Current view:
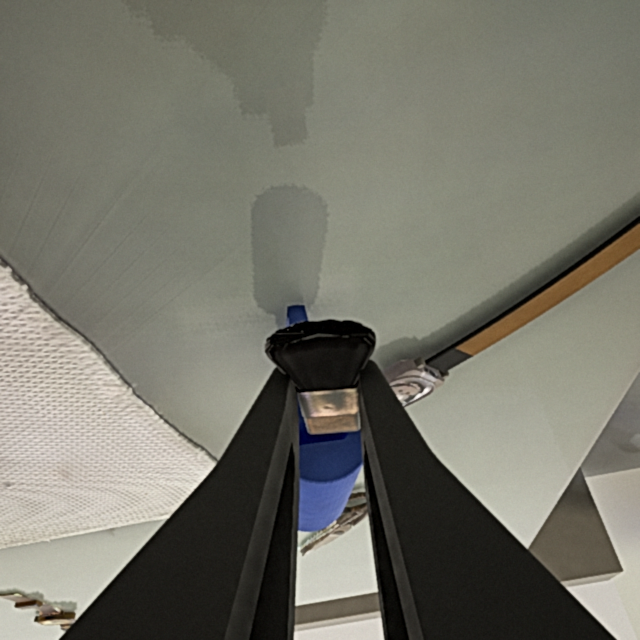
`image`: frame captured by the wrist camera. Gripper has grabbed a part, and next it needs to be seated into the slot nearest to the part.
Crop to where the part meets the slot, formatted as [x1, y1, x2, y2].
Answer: [200, 230, 470, 500]
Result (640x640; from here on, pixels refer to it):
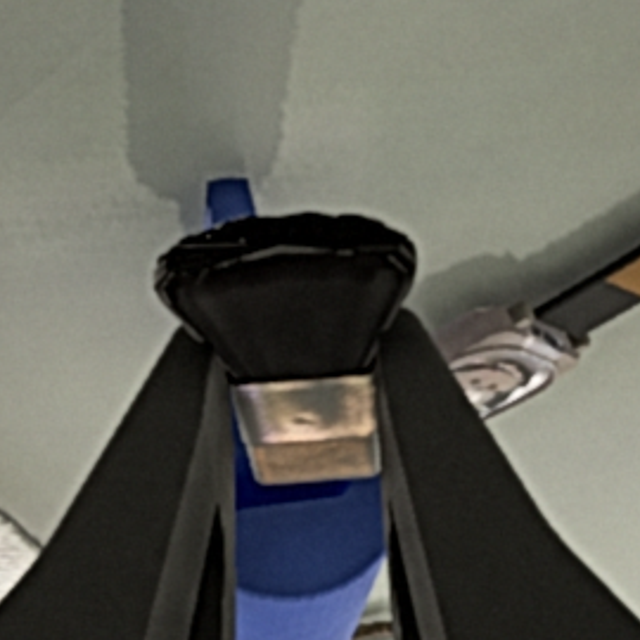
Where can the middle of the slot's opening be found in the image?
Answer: (283, 477)
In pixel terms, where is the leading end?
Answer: (317, 467)
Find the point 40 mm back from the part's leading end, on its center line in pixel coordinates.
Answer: (279, 238)
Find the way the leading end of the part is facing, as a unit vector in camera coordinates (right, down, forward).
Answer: [0.09, 0.57, 0.82]
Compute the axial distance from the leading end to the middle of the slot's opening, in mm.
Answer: 22.6 mm
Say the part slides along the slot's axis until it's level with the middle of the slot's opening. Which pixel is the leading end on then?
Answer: (294, 553)
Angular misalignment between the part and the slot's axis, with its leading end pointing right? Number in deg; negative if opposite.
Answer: 10
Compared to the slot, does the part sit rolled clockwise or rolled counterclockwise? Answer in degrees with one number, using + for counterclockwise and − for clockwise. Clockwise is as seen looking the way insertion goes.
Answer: -8
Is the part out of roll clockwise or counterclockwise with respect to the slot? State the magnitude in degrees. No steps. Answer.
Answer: Clockwise, 8 degrees
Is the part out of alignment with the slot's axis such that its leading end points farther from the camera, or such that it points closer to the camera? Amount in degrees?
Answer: Farther, 4 degrees
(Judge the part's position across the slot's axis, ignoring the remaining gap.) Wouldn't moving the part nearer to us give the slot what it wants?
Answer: No
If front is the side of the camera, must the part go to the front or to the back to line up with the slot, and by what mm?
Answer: To the back, 8.6 mm.
